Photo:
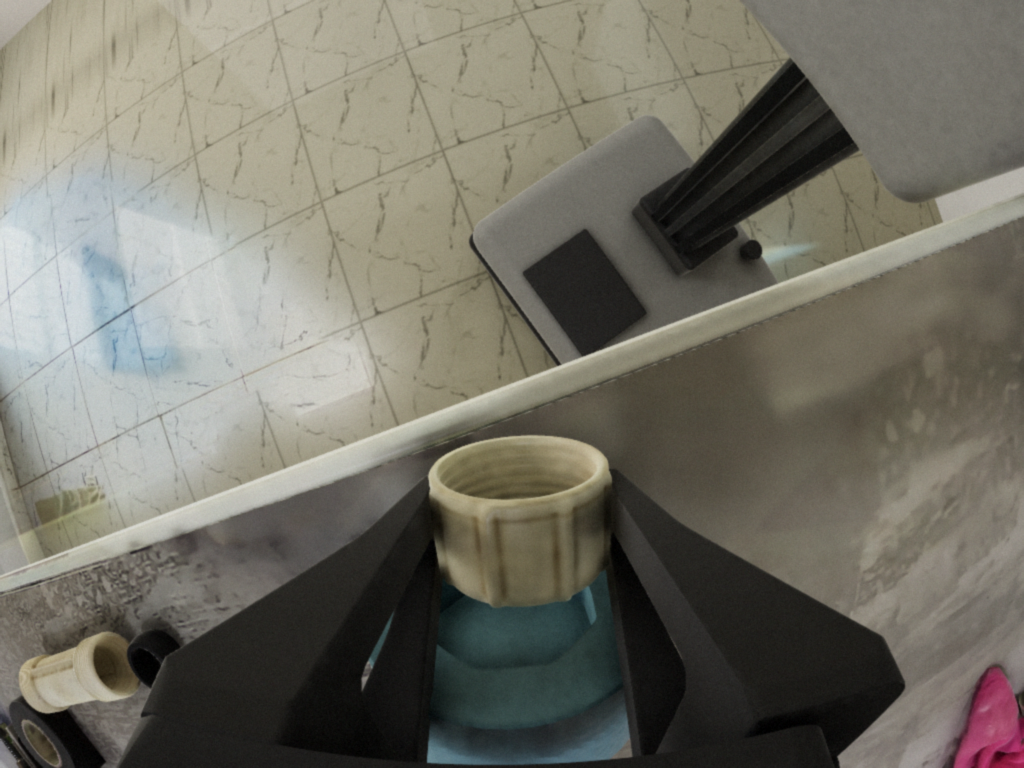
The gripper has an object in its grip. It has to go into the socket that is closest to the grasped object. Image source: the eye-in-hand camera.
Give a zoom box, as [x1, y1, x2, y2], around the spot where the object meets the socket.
[290, 380, 670, 760]
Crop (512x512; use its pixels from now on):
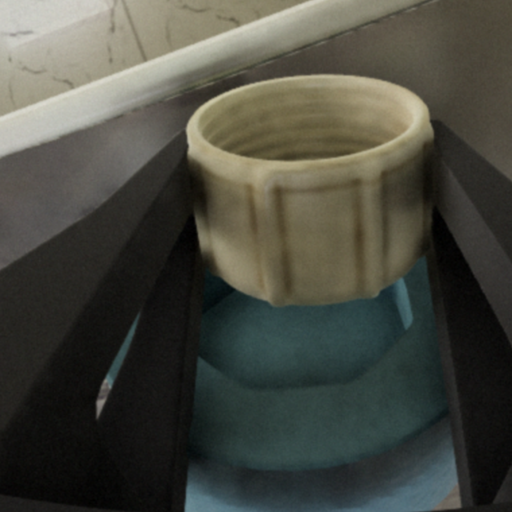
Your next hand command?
Swing the object's tail end 7 deg toward the viewer, pivoting on its leading end. Move the object 4.7 mm to the left. Then push it straight in.
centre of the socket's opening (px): [294, 302]
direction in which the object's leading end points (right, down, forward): [0.07, 0.97, 0.22]
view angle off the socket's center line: 46 deg
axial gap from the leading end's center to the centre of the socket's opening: 13.3 mm
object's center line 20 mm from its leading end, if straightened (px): [309, 148]
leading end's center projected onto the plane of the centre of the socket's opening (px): [320, 302]
